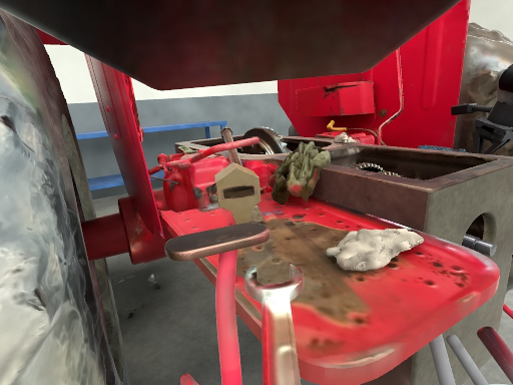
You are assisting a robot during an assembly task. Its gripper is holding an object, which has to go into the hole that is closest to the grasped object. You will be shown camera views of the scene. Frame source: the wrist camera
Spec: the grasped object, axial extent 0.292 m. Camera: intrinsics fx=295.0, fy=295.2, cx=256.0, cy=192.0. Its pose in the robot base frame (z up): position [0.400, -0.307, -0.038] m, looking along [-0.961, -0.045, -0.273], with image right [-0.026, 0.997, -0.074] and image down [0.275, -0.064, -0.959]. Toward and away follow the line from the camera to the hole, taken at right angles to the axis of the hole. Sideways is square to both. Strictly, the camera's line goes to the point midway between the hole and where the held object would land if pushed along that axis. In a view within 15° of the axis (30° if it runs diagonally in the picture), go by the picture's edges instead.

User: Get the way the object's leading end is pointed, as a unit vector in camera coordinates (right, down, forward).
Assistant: [0.02, -0.30, 0.95]

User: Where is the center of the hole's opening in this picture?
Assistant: (239, 192)

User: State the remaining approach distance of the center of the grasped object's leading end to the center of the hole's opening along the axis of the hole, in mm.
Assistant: Can't tell exactly from this far: roughly 184 to 223 mm. A closer look would help.

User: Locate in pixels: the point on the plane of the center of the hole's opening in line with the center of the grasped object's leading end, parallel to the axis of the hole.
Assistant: (236, 189)

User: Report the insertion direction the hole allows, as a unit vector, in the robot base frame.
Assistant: [-0.98, -0.20, 0.00]

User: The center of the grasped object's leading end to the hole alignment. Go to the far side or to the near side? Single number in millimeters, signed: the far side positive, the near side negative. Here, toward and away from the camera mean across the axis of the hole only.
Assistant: +4.7

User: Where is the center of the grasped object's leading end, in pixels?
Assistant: (273, 267)

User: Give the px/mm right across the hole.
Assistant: 0.8

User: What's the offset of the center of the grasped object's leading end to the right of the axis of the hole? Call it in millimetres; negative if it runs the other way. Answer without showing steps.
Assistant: -1.0

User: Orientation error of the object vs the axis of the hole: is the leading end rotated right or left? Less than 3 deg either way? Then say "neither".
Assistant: right

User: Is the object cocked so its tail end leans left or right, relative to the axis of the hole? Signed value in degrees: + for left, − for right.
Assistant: +11.2

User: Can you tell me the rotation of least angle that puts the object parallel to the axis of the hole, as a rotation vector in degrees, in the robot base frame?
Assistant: [0, -1, 11]

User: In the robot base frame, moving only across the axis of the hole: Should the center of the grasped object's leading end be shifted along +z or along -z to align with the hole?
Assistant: -z
